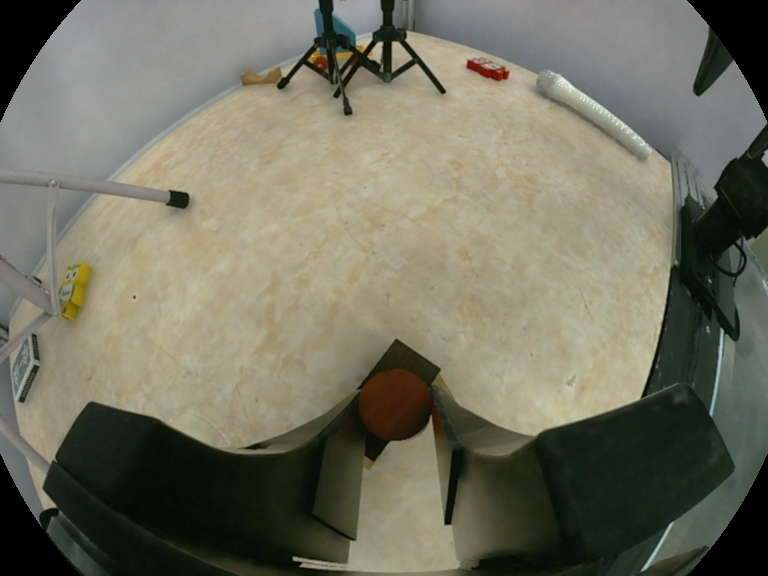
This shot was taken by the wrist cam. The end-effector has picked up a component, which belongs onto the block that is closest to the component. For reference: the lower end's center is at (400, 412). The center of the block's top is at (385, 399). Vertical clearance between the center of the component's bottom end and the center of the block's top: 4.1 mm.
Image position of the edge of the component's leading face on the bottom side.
(400, 442)

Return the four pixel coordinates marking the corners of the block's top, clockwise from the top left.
(396, 337), (442, 368), (373, 462), (325, 426)

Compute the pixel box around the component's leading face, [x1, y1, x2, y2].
[370, 383, 430, 442]

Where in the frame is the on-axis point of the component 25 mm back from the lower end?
(395, 406)

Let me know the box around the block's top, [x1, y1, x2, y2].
[325, 337, 442, 462]

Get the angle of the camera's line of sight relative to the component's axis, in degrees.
8 degrees

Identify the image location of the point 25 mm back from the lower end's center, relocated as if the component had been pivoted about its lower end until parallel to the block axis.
(403, 411)

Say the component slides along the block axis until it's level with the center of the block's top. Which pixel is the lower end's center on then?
(400, 412)

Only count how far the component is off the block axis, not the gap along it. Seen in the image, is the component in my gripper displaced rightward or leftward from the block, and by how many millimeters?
Rightward, 7.4 mm

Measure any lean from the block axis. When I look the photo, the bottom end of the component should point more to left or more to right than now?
left

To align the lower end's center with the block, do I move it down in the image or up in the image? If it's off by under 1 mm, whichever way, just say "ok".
Up

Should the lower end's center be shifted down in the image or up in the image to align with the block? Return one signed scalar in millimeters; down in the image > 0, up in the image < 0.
-7.1
